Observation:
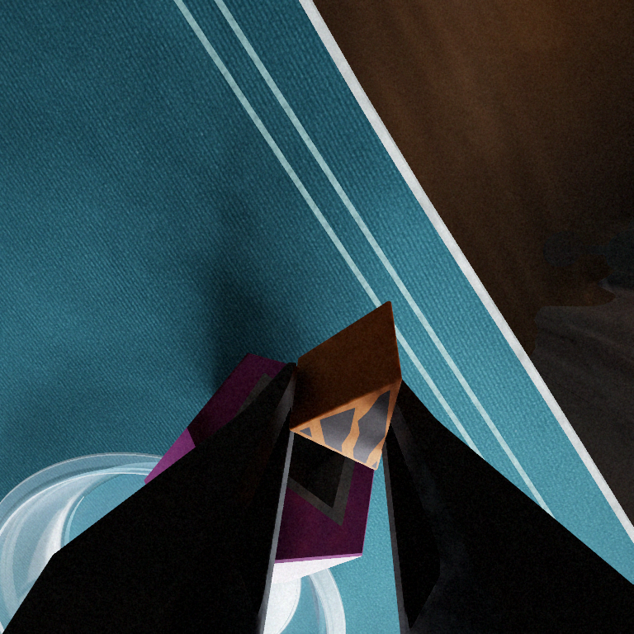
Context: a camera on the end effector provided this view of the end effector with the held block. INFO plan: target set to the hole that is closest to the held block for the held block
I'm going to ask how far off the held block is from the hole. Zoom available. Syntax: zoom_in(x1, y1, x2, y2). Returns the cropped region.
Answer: zoom_in(160, 280, 510, 630)
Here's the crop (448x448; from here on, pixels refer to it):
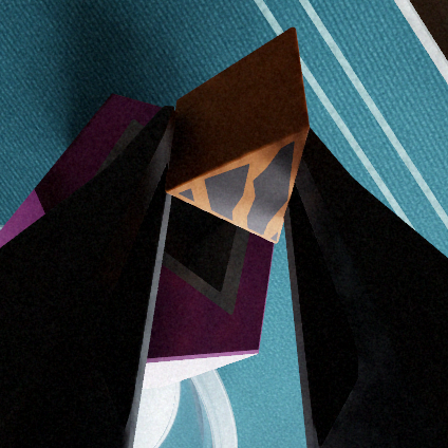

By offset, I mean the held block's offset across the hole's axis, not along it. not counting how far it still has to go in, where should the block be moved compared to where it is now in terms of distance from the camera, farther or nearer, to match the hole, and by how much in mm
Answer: nearer, 4.1 mm

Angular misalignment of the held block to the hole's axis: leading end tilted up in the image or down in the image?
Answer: up

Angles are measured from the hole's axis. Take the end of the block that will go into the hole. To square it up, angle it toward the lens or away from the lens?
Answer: Away from the lens

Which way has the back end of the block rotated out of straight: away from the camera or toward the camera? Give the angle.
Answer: Away from the camera, 2°

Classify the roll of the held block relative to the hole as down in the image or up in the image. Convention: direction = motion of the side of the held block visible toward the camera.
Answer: down
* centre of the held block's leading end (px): (225, 171)
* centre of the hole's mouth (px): (177, 207)
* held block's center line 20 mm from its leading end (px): (281, 147)
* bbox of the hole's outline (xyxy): [99, 134, 240, 293]
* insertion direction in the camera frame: [-0.57, 0.62, 0.53]
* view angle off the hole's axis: 41°
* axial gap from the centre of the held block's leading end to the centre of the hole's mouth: 19.9 mm
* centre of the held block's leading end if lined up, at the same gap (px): (217, 177)
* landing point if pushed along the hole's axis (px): (186, 201)
